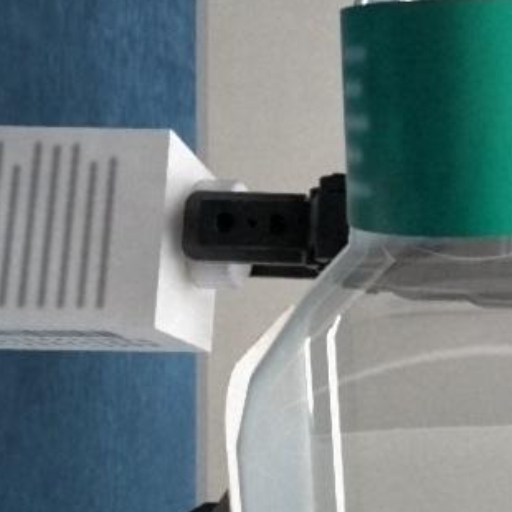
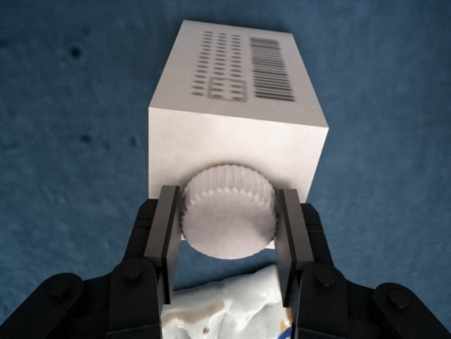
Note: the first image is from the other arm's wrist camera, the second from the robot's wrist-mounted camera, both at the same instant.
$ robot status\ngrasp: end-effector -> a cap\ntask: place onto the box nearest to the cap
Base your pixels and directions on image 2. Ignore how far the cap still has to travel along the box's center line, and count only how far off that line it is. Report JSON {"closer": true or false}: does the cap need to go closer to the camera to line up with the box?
{"closer": true}
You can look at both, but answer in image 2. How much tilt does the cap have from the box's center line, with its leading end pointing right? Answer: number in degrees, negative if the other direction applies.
-1
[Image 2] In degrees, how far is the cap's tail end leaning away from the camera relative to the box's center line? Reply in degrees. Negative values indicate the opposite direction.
0
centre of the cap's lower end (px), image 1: [200, 234]
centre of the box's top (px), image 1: [192, 249]
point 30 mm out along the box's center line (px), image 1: [282, 250]
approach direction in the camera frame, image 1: [-1.00, -0.02, -0.01]
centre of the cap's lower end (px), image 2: [229, 202]
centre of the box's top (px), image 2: [228, 188]
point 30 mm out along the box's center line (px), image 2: [227, 246]
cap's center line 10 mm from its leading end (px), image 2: [229, 220]
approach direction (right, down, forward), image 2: [0.02, -0.59, 0.81]
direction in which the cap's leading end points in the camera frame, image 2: [0.01, -0.58, 0.81]
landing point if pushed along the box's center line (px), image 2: [229, 198]
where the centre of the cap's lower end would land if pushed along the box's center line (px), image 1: [192, 234]
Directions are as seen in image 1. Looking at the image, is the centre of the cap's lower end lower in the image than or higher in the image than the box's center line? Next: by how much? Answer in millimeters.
higher, 5.1 mm
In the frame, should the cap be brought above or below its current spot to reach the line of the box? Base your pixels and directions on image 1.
Below
